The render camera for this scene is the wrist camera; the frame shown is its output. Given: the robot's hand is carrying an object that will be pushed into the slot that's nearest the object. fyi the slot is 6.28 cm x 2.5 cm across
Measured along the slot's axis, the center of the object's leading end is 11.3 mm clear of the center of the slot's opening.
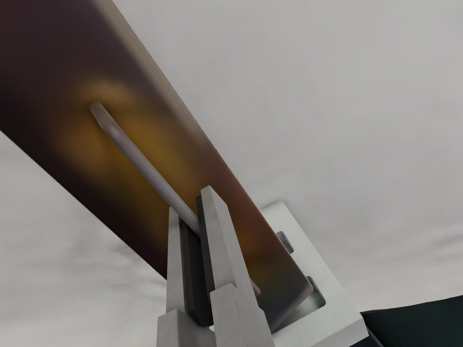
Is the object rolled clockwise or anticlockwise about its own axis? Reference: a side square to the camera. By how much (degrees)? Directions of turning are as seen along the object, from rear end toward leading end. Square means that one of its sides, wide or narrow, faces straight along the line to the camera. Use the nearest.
Clockwise, 2 degrees
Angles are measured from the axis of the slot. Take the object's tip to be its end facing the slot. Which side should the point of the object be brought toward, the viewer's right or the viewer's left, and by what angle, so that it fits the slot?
The viewer's left, 7°
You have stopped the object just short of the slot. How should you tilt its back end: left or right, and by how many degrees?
Right, 7°
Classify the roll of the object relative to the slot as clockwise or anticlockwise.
Anticlockwise
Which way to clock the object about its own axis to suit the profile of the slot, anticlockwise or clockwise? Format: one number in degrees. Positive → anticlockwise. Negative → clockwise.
-14
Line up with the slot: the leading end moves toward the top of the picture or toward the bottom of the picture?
Up
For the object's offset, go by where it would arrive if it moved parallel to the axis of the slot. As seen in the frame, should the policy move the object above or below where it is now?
Above
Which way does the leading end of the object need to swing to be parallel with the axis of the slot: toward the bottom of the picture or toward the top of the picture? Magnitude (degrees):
Up, 4 degrees
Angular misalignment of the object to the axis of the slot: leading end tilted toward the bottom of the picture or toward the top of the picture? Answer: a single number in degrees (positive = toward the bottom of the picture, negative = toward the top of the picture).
4
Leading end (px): (274, 311)
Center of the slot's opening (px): (278, 310)
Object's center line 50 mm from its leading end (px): (237, 269)
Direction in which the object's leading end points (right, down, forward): [0.49, 0.70, 0.51]
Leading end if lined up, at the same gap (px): (273, 302)
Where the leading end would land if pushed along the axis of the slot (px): (279, 319)
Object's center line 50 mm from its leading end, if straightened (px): (247, 272)
